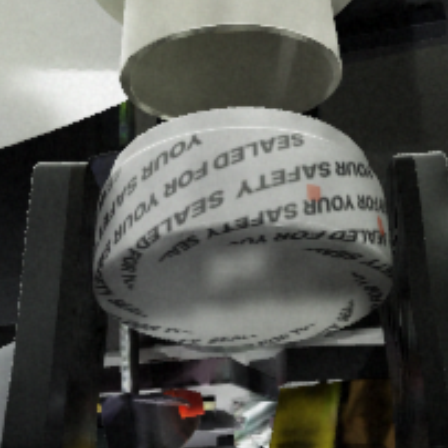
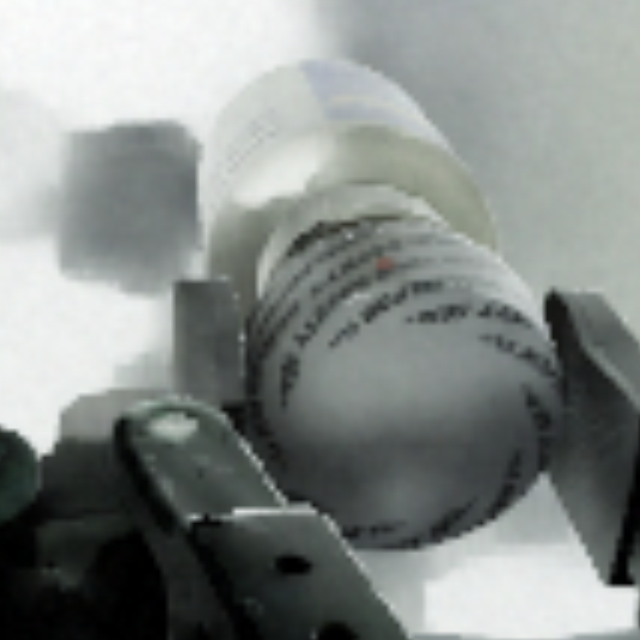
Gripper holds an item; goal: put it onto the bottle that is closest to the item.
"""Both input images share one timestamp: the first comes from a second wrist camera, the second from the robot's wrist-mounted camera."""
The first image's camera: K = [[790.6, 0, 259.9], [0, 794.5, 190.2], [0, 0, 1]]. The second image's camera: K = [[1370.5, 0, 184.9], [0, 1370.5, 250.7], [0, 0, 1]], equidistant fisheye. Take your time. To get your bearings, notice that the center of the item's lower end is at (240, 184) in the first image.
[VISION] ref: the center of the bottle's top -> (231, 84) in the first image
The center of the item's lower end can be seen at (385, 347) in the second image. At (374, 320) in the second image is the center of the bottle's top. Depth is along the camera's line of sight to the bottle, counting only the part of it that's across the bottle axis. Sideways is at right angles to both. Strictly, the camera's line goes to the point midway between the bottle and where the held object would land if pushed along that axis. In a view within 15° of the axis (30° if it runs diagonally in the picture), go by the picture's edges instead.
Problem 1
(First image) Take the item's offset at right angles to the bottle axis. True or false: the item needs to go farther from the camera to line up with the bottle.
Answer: False

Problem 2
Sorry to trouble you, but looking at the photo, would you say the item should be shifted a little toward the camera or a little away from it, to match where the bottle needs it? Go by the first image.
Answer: toward

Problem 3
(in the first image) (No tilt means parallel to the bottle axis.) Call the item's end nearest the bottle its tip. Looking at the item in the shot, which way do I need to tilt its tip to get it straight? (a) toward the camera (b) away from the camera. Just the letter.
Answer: a

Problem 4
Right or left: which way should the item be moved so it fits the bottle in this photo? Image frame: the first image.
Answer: left
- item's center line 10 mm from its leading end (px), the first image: (242, 246)
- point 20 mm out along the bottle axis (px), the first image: (236, 213)
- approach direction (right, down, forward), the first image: [-0.05, -0.94, 0.34]
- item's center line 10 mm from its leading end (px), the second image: (396, 392)
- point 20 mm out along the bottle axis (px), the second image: (395, 377)
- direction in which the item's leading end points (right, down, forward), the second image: [-0.01, -0.49, 0.87]
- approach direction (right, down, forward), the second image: [-0.01, -0.30, 0.95]
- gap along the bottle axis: 15.0 mm
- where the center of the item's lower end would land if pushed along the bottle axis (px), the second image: (369, 307)
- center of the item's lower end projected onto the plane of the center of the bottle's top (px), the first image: (236, 90)
